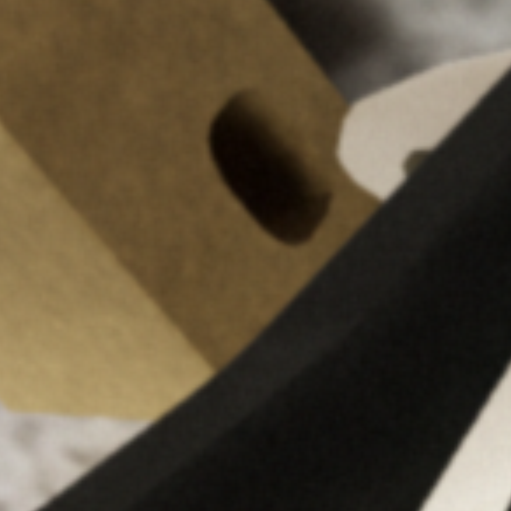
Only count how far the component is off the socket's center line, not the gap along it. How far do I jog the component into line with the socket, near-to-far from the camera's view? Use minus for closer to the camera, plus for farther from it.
+4.9 mm
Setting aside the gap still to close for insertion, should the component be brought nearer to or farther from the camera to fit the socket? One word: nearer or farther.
farther
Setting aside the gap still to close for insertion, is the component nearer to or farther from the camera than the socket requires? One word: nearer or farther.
nearer
